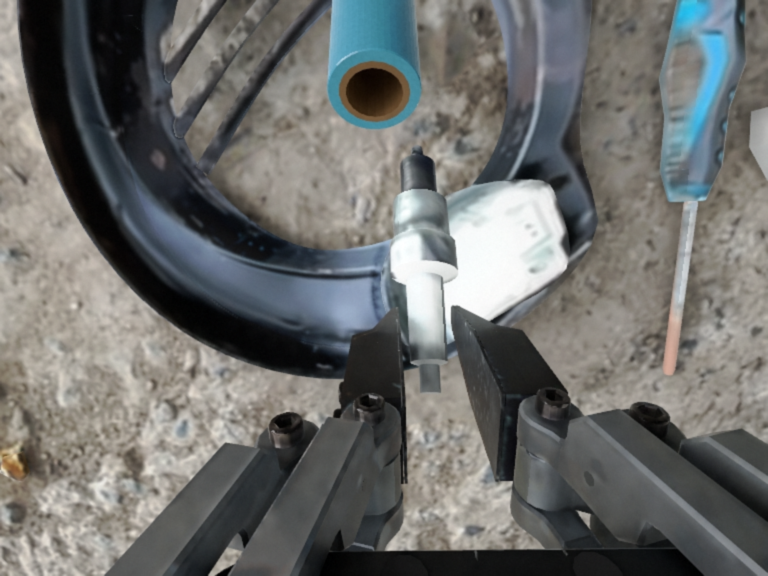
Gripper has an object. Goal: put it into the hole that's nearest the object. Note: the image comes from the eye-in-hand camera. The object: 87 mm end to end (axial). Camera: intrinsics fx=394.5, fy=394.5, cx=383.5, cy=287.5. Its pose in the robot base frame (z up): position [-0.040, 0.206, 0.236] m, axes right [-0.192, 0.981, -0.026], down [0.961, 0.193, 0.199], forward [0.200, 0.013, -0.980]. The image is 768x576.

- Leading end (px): [416, 148]
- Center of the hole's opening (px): [374, 93]
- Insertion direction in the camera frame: [-0.01, -0.92, 0.40]
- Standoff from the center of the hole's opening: 30.0 mm
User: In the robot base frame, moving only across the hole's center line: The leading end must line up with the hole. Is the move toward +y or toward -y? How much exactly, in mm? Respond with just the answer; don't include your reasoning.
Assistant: -y, 14.8 mm
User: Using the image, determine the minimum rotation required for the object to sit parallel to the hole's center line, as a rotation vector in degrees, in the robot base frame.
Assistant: [1, -2, 0]
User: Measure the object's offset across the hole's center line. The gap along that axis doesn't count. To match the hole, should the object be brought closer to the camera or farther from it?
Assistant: Farther
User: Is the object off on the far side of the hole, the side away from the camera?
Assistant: No
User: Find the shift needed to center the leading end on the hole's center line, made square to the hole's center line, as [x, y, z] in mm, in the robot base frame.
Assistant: [4.1, -14.8, -0.9]
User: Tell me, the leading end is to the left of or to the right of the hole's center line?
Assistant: Right
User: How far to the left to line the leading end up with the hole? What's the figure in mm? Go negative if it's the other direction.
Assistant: 15.3
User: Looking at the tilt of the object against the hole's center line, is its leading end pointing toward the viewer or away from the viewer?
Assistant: Toward
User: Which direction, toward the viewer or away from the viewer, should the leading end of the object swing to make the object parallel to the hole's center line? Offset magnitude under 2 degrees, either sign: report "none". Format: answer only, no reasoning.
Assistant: Away
